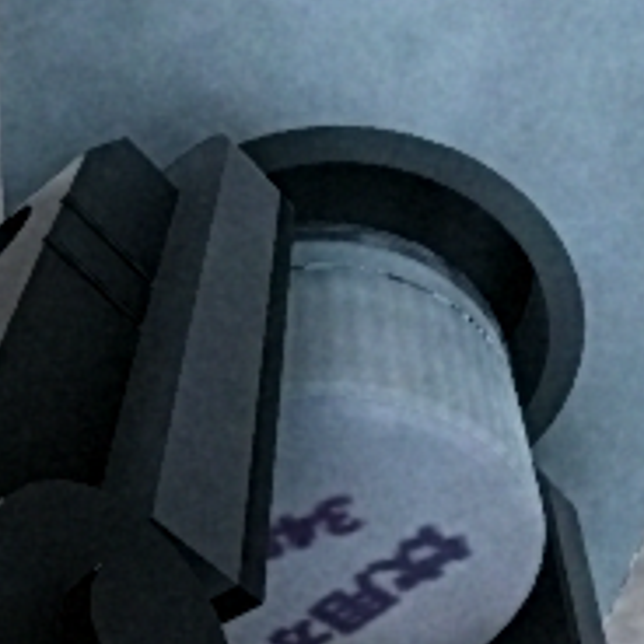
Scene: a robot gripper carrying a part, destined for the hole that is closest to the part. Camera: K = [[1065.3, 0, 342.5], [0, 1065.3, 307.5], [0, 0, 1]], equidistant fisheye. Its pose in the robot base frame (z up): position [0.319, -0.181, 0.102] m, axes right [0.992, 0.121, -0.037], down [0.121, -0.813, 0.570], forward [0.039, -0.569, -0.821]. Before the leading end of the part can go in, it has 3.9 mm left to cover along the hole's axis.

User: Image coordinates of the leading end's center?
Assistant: (313, 396)
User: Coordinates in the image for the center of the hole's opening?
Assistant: (343, 347)
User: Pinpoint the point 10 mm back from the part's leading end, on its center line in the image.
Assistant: (317, 481)
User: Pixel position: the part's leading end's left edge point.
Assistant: (115, 390)
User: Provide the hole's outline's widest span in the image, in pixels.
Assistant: 410
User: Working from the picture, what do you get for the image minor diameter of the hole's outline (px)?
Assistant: 330
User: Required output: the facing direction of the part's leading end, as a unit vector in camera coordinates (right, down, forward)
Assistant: [-0.05, -0.54, 0.84]
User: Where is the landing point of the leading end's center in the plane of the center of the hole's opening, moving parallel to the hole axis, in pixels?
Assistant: (316, 366)
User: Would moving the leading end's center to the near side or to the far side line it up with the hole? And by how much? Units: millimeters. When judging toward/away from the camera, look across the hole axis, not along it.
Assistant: 2.2 mm to the near side
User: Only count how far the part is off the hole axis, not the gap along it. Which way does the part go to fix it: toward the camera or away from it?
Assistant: Toward the camera, 2.2 mm.
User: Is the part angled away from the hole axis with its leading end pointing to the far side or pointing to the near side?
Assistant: Far side
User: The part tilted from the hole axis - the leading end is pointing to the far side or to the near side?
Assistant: Far side
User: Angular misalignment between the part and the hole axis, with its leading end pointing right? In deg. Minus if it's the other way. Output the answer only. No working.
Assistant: -5
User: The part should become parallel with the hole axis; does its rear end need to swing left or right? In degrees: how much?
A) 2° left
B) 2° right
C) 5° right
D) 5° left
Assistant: D
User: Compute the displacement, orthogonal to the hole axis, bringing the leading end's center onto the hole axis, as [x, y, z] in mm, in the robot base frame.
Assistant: [2.0, 2.3, 0.0]
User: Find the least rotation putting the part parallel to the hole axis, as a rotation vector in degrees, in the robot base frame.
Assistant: [3, -5, 0]
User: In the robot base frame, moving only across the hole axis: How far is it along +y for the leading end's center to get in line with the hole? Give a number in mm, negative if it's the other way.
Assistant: 2.3
